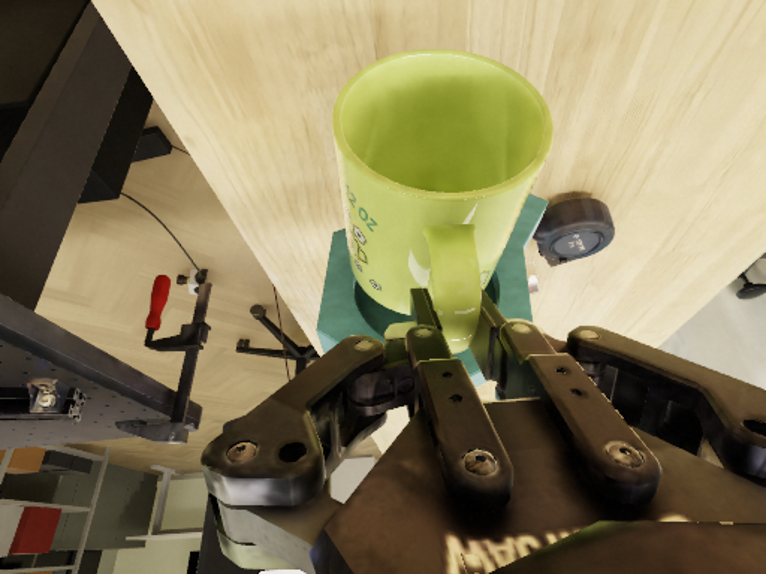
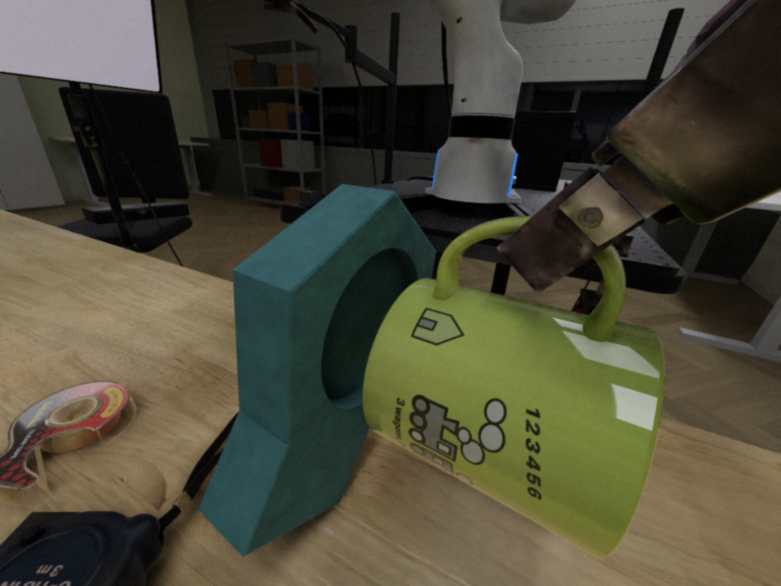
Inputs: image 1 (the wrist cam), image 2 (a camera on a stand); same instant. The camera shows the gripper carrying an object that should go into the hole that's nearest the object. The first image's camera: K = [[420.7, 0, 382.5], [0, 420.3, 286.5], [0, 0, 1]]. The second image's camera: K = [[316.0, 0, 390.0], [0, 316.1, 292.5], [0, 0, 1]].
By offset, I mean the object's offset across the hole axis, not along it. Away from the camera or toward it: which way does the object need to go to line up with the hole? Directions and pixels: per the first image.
toward
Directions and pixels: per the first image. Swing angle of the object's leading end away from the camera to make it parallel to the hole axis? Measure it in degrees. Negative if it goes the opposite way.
-2
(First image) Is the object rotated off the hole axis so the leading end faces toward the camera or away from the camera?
away
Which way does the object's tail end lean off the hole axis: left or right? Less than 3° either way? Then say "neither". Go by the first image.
neither
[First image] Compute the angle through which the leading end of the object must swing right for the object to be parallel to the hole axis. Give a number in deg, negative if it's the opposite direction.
1
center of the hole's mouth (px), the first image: (426, 283)
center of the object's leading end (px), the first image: (421, 252)
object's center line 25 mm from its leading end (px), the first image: (425, 225)
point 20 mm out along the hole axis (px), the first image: (428, 264)
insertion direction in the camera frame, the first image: [0.01, 0.52, 0.85]
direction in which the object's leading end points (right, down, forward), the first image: [-0.01, 0.49, 0.87]
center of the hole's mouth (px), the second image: (379, 329)
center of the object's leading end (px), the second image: (409, 354)
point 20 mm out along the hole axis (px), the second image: (411, 341)
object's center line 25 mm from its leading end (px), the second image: (452, 370)
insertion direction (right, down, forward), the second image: [-0.84, -0.27, 0.47]
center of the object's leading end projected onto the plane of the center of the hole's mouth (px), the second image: (381, 342)
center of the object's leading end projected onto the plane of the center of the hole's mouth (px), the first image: (419, 269)
